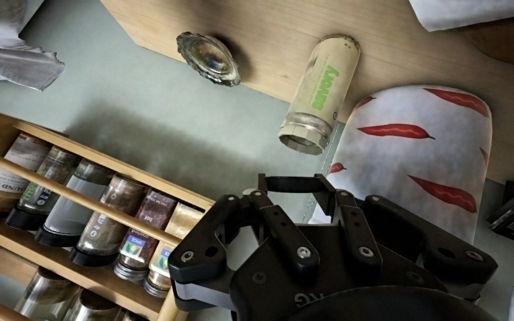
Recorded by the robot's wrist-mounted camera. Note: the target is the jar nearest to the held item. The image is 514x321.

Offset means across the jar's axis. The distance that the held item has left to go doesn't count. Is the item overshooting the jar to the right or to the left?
right

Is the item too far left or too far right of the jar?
right

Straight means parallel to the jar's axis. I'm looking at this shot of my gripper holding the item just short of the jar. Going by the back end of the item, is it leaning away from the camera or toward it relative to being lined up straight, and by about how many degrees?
Away from the camera, 9°

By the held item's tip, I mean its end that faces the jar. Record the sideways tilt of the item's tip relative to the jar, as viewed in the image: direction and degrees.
Left, 21°

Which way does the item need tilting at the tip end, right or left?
Right

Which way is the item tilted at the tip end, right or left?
Left
